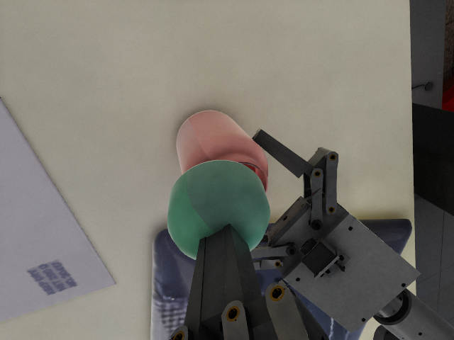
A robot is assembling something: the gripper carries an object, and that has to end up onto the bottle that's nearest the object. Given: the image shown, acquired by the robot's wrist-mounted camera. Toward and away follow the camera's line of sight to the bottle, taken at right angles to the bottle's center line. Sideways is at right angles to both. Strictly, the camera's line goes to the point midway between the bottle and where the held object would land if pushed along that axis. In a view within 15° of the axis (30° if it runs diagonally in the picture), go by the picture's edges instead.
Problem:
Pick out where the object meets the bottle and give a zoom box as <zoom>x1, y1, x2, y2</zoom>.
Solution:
<zoom>100, 100, 310, 310</zoom>
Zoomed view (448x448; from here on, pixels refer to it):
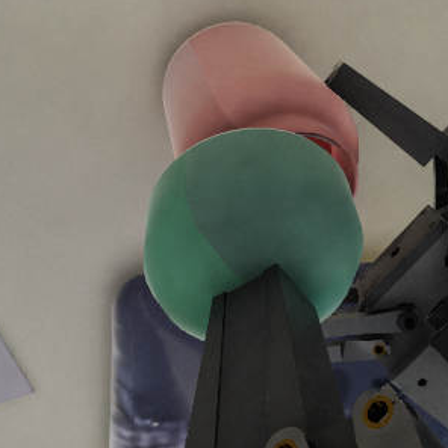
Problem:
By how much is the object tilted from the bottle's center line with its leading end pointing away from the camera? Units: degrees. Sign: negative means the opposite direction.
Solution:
-2
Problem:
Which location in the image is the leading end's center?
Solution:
[249, 211]
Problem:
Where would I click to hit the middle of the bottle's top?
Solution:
[289, 195]
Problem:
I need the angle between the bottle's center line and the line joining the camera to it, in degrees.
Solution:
35 degrees
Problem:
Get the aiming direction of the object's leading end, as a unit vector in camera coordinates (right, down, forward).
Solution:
[-0.11, -0.52, 0.85]
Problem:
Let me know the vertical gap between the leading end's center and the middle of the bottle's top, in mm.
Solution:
6 mm
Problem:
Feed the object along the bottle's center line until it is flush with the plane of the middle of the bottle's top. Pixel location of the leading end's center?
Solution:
[245, 203]
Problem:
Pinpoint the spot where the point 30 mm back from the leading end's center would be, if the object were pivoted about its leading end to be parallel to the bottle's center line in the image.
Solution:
[269, 262]
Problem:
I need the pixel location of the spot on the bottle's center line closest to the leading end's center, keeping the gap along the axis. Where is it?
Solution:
[294, 204]
